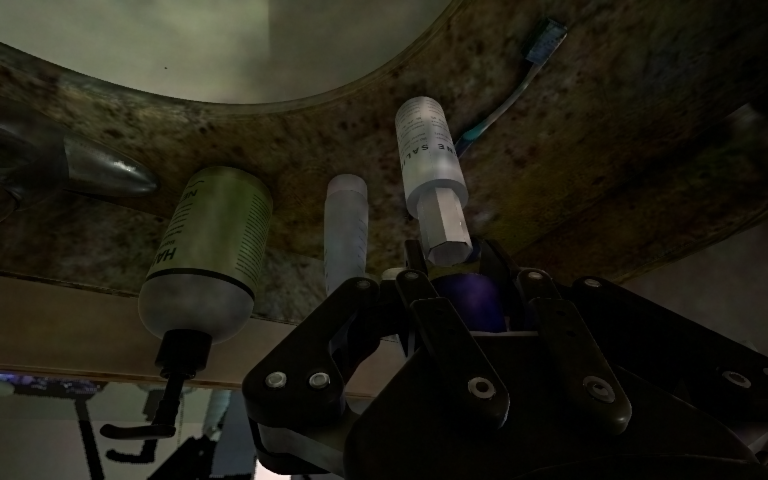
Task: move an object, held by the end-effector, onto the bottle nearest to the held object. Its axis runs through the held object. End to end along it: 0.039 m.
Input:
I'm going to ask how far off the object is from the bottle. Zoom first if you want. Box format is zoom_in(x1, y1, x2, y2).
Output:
zoom_in(390, 220, 510, 340)
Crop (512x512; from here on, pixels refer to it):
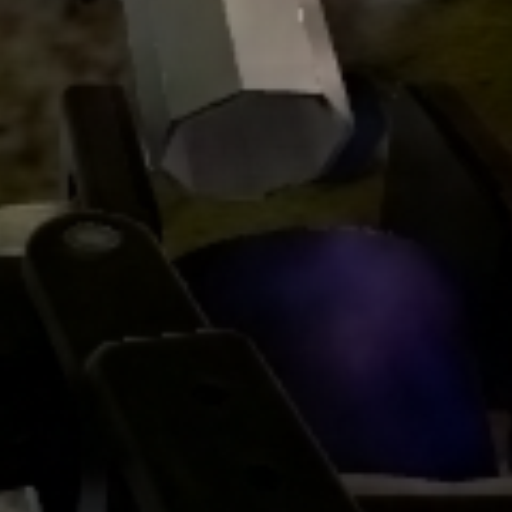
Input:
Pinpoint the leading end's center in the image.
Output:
[290, 306]
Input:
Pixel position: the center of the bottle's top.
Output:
[252, 148]
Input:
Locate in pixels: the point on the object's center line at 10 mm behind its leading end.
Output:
[302, 393]
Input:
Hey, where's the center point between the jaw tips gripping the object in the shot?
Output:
[251, 150]
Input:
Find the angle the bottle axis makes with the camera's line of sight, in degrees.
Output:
57
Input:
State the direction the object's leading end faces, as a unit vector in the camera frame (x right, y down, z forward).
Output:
[0.01, -0.81, 0.59]
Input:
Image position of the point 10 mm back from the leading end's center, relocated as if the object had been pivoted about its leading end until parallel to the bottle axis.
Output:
[310, 392]
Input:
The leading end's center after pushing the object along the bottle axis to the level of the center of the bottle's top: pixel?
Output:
[255, 148]
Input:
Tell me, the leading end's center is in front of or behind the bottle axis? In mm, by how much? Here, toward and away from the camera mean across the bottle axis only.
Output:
0 mm
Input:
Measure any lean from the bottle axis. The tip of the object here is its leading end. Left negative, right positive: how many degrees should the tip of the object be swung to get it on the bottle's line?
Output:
-4°
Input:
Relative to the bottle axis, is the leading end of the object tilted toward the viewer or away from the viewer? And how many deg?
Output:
0°
